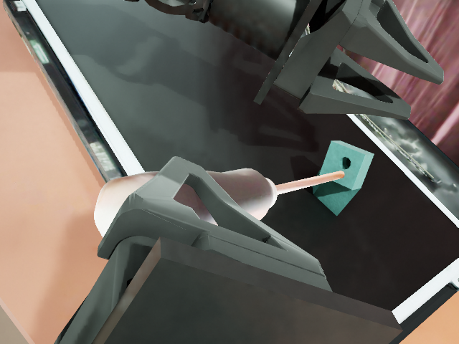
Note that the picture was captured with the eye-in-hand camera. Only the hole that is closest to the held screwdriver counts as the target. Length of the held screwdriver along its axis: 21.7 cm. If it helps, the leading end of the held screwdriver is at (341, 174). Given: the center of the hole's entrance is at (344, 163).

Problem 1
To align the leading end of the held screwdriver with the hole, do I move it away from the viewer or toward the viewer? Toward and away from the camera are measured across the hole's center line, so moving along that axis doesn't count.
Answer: Toward

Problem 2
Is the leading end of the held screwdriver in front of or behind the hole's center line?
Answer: Behind

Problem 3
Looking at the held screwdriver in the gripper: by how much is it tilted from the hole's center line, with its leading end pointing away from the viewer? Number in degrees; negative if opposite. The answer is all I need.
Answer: 1

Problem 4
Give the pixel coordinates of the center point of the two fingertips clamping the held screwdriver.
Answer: (171, 193)

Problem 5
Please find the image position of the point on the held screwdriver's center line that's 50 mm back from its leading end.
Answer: (311, 179)

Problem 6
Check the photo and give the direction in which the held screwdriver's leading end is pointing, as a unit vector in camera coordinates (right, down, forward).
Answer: [0.61, -0.06, 0.79]

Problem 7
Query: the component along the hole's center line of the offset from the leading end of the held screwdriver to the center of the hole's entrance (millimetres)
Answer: 5 mm

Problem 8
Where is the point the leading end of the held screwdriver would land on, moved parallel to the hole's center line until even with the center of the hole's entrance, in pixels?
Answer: (343, 174)

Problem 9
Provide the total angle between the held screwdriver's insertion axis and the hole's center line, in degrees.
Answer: 1 deg
